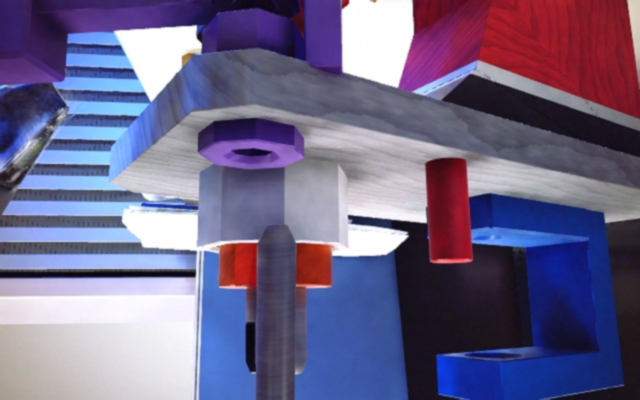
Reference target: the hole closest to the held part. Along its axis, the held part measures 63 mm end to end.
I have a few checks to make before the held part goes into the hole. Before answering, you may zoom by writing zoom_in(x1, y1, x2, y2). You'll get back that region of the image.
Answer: zoom_in(120, 80, 440, 400)
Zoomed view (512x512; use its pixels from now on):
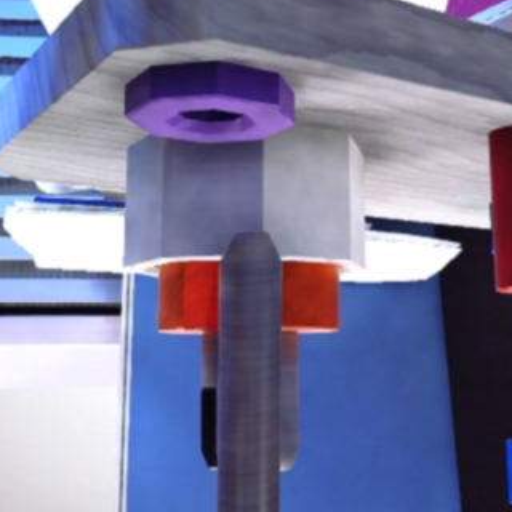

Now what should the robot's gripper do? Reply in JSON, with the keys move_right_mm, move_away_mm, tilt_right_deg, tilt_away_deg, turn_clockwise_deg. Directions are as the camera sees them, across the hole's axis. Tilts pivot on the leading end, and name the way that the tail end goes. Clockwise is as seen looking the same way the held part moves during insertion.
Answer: {"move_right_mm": -4.8, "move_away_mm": -0.2, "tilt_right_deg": 0, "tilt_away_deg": -9, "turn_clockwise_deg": 0}

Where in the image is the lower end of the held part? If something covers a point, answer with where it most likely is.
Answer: [251, 230]

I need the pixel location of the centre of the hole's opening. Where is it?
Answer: [210, 122]

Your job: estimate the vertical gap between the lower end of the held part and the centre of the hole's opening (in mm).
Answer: 12.5 mm

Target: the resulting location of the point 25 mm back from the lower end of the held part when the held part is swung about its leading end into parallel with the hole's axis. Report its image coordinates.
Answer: [250, 462]

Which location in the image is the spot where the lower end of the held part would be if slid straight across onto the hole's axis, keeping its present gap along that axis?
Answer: [208, 230]

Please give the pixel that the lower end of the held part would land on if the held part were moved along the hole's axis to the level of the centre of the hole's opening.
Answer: [252, 123]

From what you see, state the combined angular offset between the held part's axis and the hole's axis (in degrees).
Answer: 9°
